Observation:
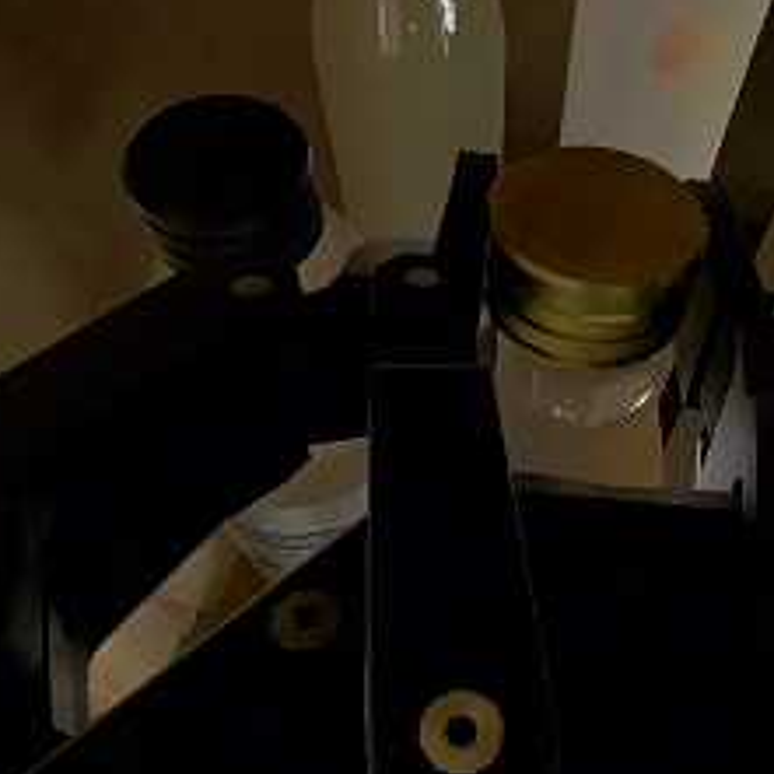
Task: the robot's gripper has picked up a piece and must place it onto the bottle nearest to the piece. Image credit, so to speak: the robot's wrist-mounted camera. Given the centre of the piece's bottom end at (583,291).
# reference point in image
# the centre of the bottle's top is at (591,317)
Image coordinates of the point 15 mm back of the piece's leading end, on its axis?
(596,223)
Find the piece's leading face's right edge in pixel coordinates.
(684,311)
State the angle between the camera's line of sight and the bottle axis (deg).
34.3°
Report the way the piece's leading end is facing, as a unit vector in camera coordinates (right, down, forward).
[-0.11, 0.67, 0.73]
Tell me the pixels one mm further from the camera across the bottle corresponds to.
4.8
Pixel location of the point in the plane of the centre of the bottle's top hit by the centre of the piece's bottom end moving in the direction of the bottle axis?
(579,312)
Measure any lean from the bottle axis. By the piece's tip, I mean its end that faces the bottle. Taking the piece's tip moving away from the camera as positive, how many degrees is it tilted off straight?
-8.9°
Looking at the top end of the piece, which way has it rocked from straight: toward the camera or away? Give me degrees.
Away from the camera, 8.9°
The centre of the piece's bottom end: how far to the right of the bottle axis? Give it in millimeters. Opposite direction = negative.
-2.1
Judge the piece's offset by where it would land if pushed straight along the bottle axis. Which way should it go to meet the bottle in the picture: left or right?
Right
